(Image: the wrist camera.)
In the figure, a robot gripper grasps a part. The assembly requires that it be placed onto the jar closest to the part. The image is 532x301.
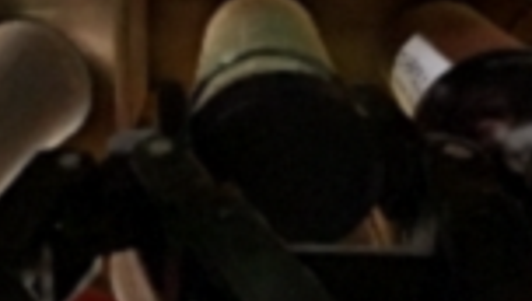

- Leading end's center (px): (273, 157)
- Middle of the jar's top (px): (269, 142)
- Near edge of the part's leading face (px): (266, 71)
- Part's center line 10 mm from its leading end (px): (281, 179)
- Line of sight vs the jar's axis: 25.4°
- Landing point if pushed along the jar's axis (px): (271, 143)
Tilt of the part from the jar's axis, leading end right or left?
Left
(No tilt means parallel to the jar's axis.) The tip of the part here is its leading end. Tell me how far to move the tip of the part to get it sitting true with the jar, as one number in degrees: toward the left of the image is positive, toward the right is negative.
-7.7°
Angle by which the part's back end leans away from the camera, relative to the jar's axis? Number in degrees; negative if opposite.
7.4
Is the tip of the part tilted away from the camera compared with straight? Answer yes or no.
no
